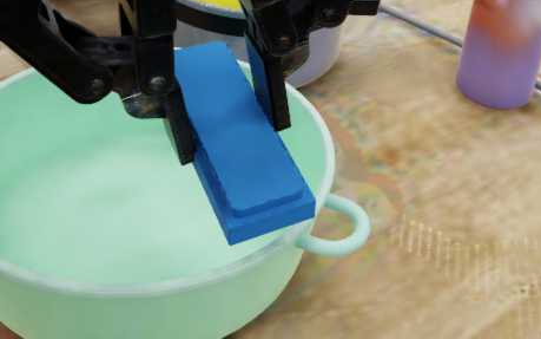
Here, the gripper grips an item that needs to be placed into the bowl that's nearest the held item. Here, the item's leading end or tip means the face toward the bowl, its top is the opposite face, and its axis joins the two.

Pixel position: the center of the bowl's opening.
[147, 145]

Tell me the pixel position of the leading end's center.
[228, 142]

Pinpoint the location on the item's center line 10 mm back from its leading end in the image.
[227, 123]

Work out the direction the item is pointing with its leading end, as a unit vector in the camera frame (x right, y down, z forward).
[-0.15, 0.77, 0.62]

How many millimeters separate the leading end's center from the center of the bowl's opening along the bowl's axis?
20.2 mm

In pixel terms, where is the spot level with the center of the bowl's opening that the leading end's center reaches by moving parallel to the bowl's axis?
[226, 181]

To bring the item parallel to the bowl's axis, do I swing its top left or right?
Right

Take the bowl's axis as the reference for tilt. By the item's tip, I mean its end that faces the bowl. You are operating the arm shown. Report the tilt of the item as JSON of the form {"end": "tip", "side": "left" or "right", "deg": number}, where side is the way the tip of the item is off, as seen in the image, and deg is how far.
{"end": "tip", "side": "right", "deg": 4}

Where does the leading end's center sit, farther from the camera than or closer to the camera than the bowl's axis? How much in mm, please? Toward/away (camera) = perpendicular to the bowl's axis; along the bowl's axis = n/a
22.9 mm closer

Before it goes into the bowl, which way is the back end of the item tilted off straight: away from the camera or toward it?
The back end is tilted 6° toward the camera.

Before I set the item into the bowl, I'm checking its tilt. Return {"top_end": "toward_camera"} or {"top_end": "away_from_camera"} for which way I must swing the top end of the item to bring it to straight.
{"top_end": "away_from_camera"}

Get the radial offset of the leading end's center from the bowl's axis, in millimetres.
38.4
